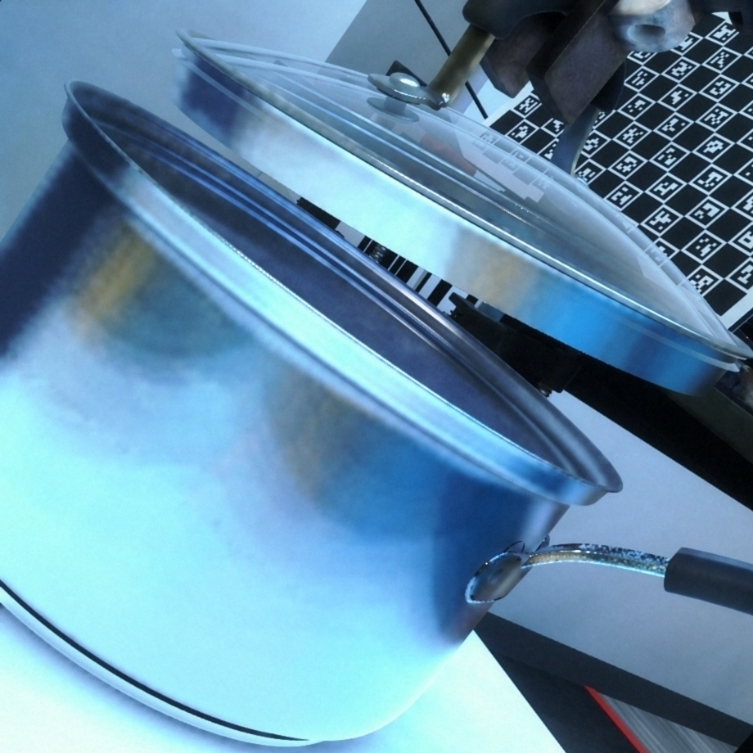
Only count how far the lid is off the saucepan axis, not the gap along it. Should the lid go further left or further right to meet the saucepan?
left
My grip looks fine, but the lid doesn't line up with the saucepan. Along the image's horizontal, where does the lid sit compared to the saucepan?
To the right of it.
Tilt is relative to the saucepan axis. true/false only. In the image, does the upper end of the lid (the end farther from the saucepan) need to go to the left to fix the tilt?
false
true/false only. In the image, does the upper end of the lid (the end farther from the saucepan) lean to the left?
true
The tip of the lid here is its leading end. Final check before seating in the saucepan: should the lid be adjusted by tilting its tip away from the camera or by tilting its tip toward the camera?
It should be adjusted by tilting its tip 3° toward the camera.
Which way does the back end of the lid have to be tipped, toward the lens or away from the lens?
Away from the lens
